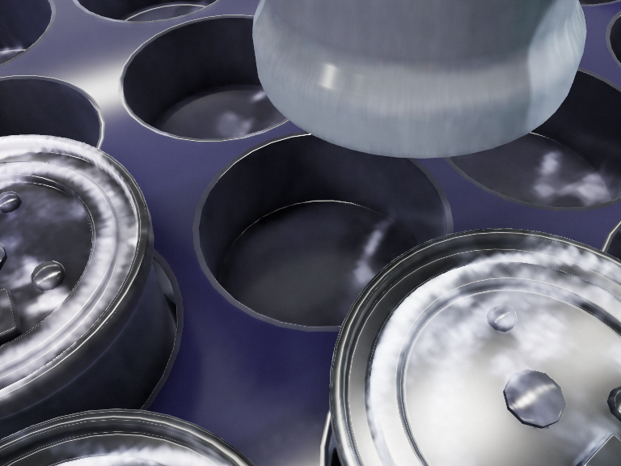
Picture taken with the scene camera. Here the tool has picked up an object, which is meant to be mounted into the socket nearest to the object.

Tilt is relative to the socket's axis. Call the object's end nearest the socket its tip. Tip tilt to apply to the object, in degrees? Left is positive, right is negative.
+2.2°
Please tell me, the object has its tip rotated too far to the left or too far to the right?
Too far to the right.
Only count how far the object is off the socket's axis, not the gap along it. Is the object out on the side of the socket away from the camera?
Yes
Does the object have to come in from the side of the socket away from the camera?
Yes
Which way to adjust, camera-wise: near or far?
Near.
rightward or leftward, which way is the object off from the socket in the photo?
rightward
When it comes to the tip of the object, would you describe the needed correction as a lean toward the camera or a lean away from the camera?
Away
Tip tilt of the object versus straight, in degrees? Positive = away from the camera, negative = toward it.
-3.1°
